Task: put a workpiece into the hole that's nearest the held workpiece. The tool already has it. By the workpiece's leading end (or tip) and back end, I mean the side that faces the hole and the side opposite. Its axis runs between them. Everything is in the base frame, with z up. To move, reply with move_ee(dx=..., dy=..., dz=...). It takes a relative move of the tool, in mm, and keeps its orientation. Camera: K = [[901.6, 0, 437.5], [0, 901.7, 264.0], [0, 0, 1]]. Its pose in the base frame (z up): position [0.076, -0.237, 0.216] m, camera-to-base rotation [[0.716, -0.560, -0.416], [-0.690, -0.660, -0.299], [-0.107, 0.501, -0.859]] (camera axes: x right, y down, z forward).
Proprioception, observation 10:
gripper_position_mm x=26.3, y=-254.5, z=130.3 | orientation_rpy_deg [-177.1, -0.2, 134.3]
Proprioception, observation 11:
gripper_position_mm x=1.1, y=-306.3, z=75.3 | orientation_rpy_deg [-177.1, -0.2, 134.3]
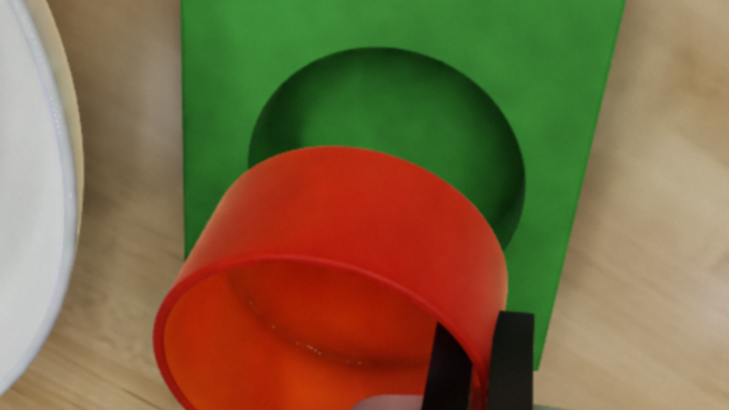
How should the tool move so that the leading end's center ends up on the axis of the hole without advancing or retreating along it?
move_ee(dx=2.1, dy=2.0, dz=0.0)

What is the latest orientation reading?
[-177.1, -0.2, 134.3]
